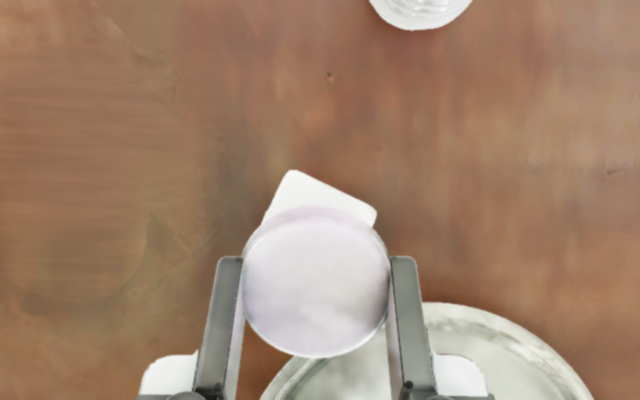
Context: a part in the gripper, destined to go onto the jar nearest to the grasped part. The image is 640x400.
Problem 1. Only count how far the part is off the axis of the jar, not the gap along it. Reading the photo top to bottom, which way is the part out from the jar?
Toward the bottom

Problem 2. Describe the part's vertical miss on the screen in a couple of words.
Too far down

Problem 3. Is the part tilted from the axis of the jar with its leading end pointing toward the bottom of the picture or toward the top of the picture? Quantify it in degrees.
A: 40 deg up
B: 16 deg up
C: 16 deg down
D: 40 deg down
B

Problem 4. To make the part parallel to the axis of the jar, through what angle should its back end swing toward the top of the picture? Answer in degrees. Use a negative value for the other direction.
16

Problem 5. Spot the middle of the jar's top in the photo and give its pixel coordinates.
(312, 239)

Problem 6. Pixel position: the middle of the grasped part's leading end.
(315, 276)

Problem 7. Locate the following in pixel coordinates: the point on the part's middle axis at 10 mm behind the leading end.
(316, 291)

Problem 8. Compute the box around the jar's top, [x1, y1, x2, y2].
[258, 186, 365, 292]

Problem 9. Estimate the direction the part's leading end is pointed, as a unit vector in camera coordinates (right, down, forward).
[-0.02, -0.27, 0.96]

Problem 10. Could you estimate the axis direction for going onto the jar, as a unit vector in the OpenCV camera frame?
[-0.01, -0.01, 1.00]

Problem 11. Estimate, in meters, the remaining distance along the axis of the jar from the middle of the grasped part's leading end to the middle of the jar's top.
Can't tell exactly from nearly end-on: about 0.0310 to 0.0500 m. A look from the side would help.

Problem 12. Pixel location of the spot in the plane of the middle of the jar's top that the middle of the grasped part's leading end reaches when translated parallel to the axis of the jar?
(315, 261)

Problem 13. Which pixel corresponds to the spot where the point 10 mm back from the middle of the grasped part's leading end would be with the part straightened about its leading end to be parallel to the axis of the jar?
(315, 281)

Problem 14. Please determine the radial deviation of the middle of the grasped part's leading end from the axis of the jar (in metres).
0.0080
